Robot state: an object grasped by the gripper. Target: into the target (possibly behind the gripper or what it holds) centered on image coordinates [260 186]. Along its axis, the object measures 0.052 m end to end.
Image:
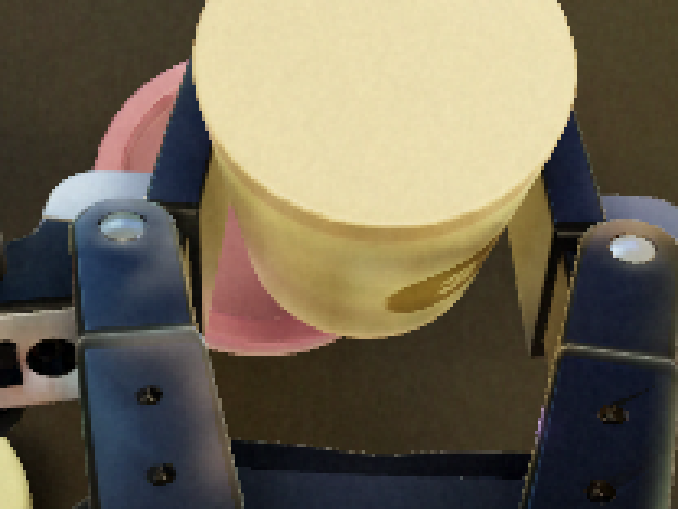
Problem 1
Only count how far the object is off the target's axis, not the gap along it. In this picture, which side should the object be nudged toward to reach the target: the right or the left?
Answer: It should be nudged toward the left.
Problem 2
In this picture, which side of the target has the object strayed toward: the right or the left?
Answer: It has strayed toward the right.
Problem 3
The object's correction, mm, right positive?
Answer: -18 mm
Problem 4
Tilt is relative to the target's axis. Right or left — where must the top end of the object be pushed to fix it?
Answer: It must be pushed to the right.
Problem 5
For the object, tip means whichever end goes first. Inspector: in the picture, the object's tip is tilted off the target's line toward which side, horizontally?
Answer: Right
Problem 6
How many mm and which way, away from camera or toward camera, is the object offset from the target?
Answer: 3 mm toward the camera.
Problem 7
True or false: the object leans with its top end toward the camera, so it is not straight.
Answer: True
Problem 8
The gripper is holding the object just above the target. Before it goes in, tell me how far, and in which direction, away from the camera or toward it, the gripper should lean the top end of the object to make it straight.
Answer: 2 degrees, away from the camera
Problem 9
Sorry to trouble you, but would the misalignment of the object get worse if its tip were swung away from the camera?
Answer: Yes
